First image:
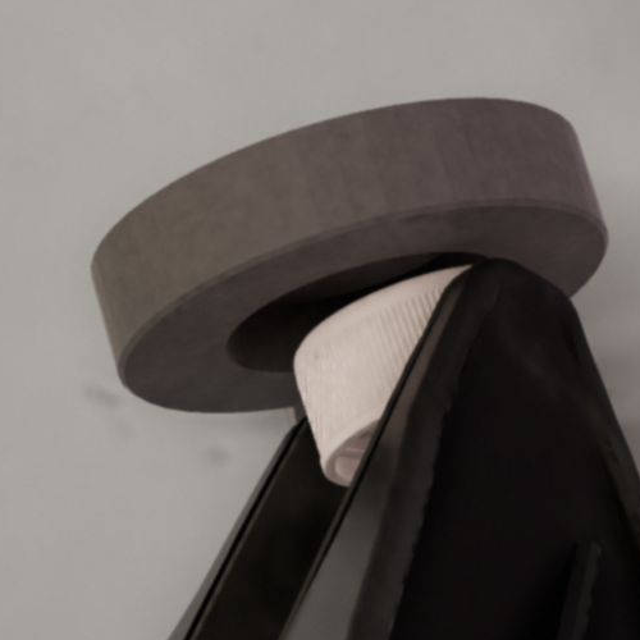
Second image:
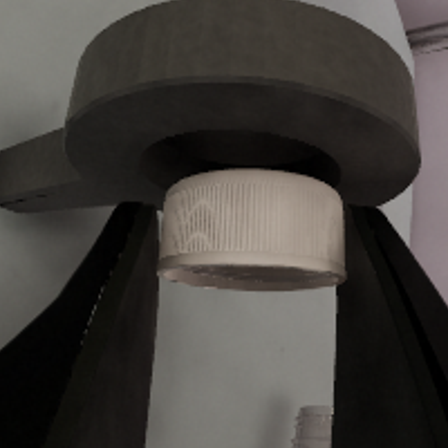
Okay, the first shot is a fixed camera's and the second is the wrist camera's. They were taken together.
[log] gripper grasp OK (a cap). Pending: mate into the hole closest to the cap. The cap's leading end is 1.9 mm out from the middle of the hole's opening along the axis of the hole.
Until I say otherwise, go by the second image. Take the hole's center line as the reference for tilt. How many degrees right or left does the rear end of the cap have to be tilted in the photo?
2° left.
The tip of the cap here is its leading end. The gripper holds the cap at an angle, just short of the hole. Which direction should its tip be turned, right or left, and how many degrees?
Right, 2 degrees
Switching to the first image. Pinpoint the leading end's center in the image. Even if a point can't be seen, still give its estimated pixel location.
(414, 317)
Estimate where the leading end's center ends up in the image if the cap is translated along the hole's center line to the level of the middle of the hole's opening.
(409, 302)
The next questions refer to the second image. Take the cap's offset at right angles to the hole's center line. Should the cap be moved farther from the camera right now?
No
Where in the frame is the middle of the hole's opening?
(239, 175)
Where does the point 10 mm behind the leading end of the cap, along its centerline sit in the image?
(251, 255)
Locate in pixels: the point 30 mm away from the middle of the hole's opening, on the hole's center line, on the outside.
(225, 367)
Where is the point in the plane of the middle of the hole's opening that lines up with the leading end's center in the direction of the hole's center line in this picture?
(254, 185)
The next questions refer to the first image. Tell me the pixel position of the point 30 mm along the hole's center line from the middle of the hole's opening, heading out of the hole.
(439, 563)
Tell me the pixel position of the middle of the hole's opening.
(365, 313)
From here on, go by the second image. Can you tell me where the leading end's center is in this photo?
(253, 196)
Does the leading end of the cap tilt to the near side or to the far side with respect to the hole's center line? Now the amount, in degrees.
near side, 2°
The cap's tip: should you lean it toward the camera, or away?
away
